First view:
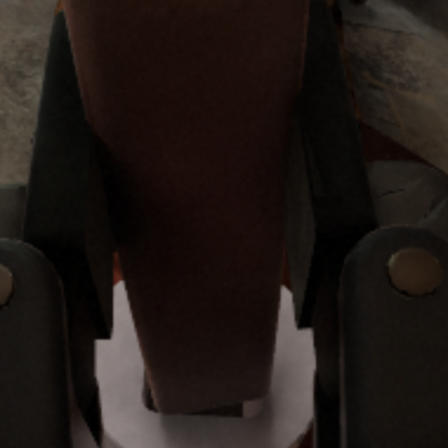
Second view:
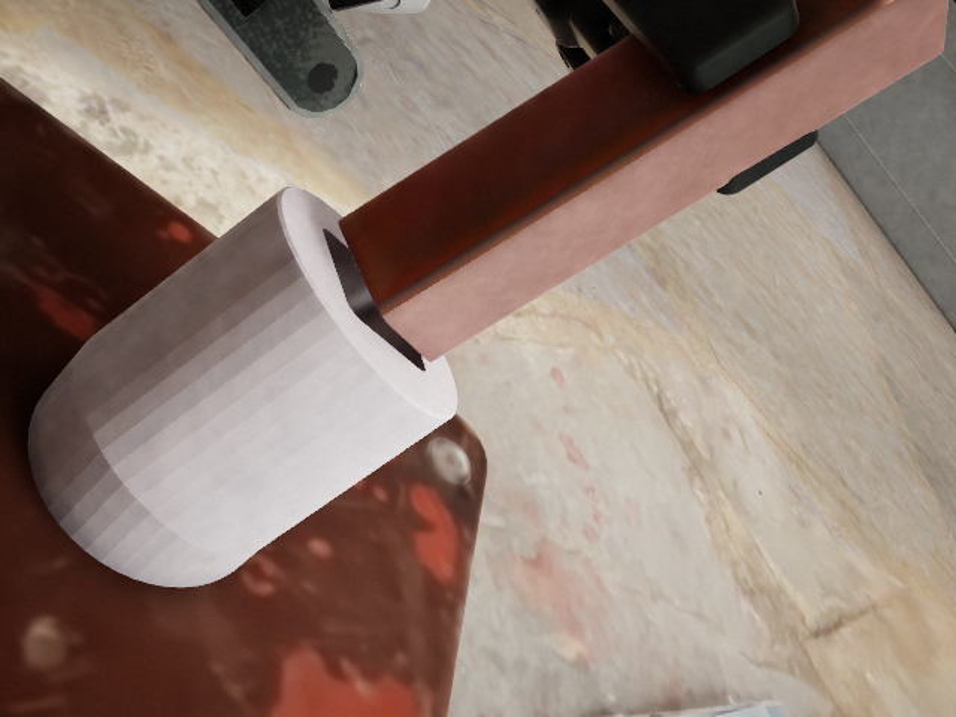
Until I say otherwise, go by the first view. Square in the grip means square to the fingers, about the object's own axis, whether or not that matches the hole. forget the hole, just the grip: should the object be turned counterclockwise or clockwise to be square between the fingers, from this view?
clockwise

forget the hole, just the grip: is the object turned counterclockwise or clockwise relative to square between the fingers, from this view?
counterclockwise

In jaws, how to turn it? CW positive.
+8.3°

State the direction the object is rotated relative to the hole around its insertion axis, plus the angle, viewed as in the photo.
counterclockwise, 12.9°

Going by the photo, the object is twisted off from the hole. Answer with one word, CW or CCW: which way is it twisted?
CCW

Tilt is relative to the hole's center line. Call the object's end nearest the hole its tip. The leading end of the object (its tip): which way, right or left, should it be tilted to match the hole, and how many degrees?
Left, 5.8°

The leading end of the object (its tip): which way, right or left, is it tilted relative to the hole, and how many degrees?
Right, 5.8°

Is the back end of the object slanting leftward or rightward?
It slants leftward.
